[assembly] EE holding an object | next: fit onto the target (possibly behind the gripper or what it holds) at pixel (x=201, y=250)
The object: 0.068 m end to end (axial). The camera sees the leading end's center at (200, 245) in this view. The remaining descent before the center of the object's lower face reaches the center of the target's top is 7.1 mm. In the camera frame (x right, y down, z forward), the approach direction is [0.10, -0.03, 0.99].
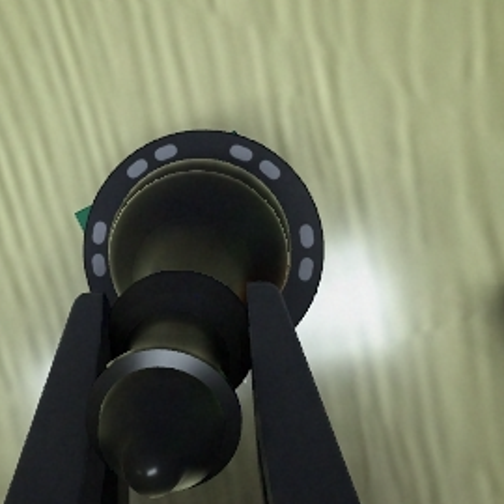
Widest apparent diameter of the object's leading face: 178 px
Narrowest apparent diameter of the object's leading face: 169 px
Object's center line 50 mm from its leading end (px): (170, 385)
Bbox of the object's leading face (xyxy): [112, 157, 290, 327]
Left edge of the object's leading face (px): (112, 244)
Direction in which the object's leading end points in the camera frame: [0.14, -0.31, 0.94]
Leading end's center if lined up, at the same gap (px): (200, 251)
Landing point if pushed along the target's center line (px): (201, 244)
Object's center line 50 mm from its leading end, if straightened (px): (188, 251)

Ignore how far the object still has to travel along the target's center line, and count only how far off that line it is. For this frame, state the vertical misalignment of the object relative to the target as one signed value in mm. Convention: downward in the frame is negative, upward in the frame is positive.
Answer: +0.9 mm

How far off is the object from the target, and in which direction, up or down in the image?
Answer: 0.9 mm up

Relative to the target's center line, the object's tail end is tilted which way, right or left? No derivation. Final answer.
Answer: Left

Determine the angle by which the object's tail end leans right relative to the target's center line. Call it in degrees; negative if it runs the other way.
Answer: -2

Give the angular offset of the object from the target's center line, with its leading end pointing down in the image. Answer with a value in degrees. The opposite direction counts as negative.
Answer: -16
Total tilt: 16°
